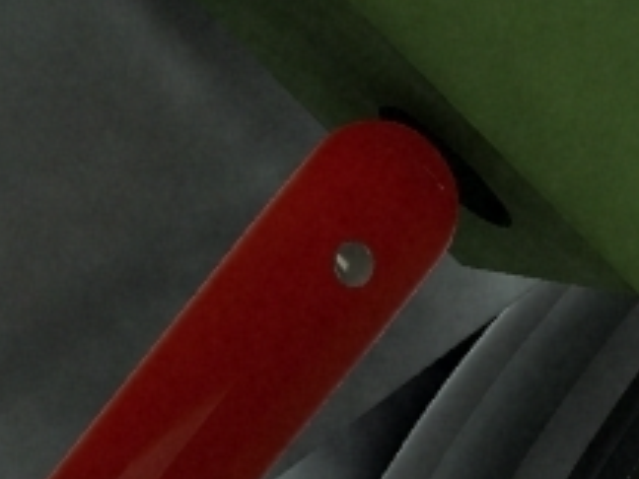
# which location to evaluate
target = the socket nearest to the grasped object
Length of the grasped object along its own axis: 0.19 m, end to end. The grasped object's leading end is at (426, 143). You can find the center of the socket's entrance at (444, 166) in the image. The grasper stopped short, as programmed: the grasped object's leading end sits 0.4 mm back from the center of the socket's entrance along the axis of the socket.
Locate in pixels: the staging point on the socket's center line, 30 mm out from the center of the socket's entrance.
(272, 384)
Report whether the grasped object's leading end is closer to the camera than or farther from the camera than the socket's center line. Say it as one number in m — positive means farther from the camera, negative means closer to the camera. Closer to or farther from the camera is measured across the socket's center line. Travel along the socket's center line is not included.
-0.0039
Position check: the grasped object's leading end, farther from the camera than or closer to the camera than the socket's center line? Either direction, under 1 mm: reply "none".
Closer
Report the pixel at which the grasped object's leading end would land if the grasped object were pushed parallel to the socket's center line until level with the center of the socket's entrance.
(428, 140)
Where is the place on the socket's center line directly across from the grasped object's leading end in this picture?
(442, 169)
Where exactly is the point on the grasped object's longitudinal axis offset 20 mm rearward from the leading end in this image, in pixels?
(310, 284)
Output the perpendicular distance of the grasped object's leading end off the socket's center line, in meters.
0.0050
